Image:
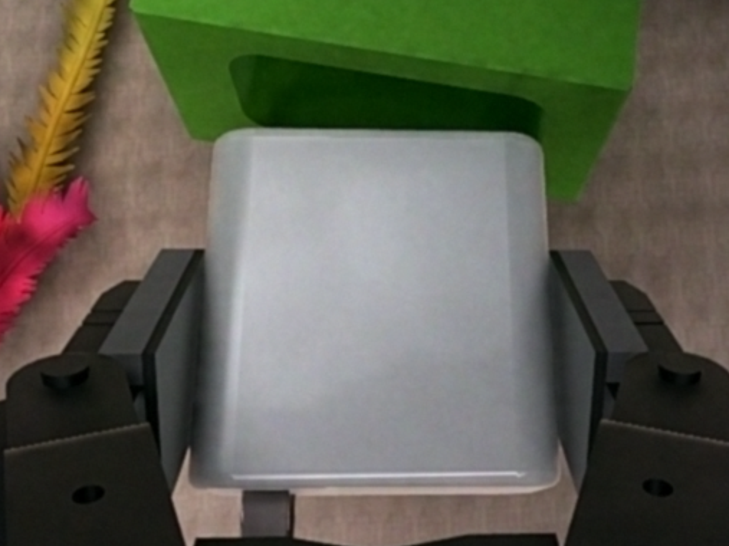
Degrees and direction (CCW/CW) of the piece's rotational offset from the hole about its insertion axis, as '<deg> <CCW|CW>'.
1.5 CW
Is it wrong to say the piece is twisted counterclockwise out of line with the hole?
Yes
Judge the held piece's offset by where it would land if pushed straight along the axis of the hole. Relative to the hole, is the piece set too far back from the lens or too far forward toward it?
Too far forward toward the lens, 3.4 mm.
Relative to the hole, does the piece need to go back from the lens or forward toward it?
Back from the lens, 3.4 mm.
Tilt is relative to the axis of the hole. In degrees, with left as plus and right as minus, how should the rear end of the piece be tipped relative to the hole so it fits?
+10.0°
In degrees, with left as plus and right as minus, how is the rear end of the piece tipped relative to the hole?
-10.0°
